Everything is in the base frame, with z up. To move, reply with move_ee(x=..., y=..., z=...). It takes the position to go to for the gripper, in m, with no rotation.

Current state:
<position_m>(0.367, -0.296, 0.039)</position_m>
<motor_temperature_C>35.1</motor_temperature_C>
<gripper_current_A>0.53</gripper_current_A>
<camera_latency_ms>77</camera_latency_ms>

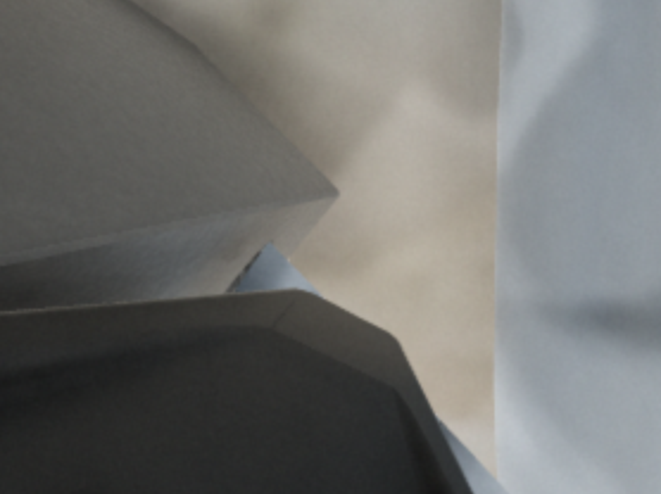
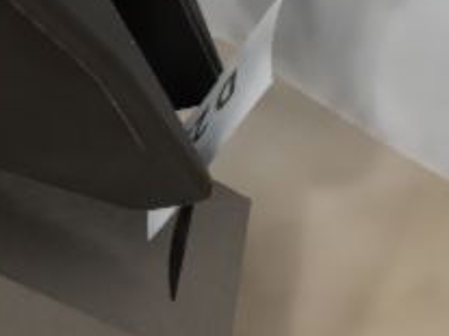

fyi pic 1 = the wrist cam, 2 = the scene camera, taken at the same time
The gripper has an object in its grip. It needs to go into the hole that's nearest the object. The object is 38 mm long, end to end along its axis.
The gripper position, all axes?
(0.367, -0.296, 0.039)
